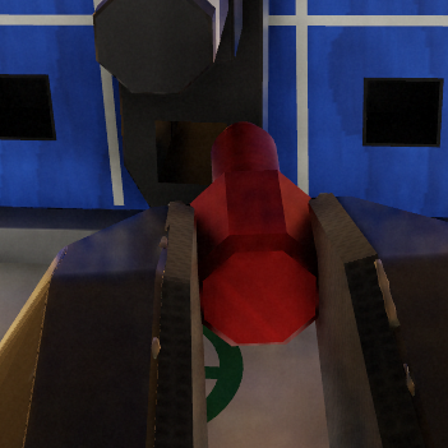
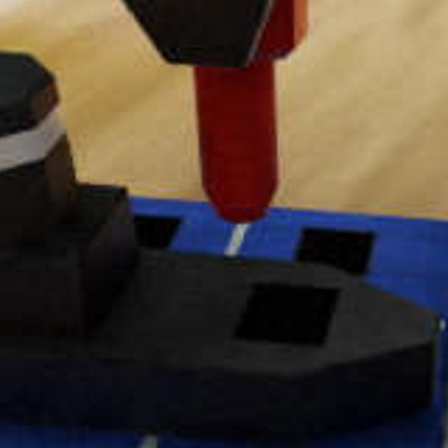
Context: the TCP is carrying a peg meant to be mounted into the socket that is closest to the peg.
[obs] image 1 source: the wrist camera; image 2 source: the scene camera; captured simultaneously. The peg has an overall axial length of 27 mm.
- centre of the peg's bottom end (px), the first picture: [242, 138]
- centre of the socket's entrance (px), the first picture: [191, 153]
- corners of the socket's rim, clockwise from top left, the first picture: [154, 120], [227, 122], [228, 185], [157, 182]
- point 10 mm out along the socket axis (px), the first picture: [178, 203]
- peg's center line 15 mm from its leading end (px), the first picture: [250, 219]
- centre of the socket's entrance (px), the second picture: [288, 313]
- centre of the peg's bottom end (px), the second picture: [242, 214]
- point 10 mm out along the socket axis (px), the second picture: [281, 218]
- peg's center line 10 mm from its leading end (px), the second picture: [236, 106]
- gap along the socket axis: 5.6 mm
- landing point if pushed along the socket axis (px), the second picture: [247, 265]
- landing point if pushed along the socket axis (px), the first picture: [247, 112]

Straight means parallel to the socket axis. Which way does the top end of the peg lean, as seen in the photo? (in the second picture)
Right

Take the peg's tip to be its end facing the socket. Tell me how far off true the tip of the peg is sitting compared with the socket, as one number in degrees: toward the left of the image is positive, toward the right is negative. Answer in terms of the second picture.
2°

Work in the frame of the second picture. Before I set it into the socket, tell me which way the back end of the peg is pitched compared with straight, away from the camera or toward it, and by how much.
Away from the camera by 8°

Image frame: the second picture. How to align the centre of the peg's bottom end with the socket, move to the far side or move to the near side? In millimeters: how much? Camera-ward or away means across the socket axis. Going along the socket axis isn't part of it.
7.2 mm to the near side

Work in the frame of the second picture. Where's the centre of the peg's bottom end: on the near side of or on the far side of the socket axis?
far side

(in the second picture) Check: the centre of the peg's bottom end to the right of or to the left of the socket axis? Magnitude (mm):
3.2 mm left

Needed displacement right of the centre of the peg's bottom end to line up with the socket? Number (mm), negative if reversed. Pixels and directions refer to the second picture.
+3.2

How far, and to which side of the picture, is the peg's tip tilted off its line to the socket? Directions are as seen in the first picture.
8° to the left

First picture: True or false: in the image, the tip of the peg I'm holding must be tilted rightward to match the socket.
True
